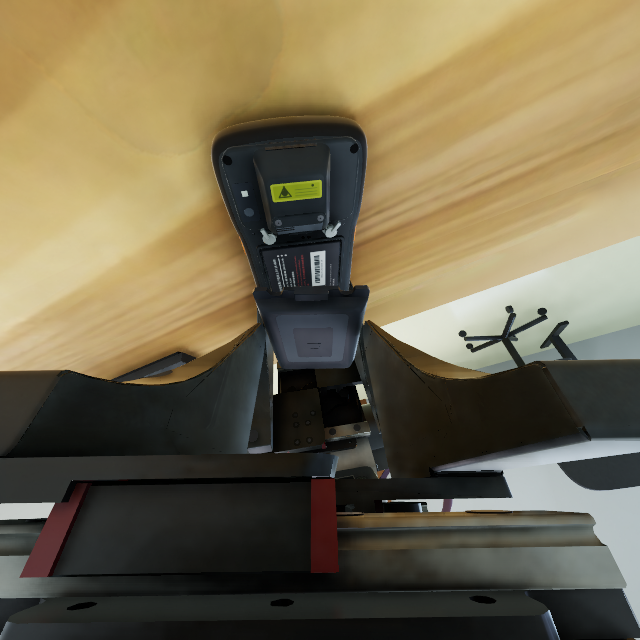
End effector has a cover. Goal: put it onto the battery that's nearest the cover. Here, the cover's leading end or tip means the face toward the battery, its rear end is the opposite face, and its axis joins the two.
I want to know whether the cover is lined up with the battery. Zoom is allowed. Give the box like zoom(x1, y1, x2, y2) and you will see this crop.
zoom(220, 180, 440, 400)
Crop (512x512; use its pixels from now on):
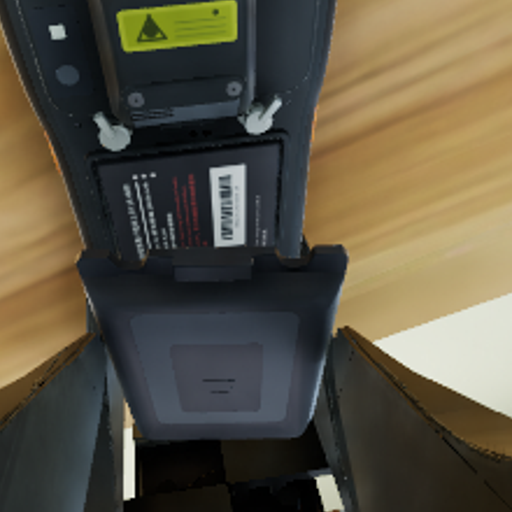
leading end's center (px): [218, 353]
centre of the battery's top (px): [199, 246]
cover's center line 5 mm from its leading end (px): [218, 369]
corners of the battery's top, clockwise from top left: [95, 166], [284, 144], [271, 302], [136, 321]
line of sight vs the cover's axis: 59.1 deg
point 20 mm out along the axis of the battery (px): [207, 297]
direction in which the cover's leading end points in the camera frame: [-0.01, -0.83, 0.55]
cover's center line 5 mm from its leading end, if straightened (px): [221, 369]
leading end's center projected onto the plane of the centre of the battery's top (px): [200, 247]
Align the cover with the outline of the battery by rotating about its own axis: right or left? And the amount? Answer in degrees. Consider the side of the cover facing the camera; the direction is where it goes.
right, 0.3 deg
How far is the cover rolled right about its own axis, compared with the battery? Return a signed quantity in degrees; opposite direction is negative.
-0.3
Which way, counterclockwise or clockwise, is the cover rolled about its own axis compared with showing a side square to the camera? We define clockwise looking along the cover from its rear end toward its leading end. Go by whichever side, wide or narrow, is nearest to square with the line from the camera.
counterclockwise
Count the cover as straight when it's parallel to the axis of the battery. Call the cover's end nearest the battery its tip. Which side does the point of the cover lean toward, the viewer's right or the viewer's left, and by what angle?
The viewer's right, 8.4°
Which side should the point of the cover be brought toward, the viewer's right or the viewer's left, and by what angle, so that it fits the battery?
The viewer's left, 8.4°
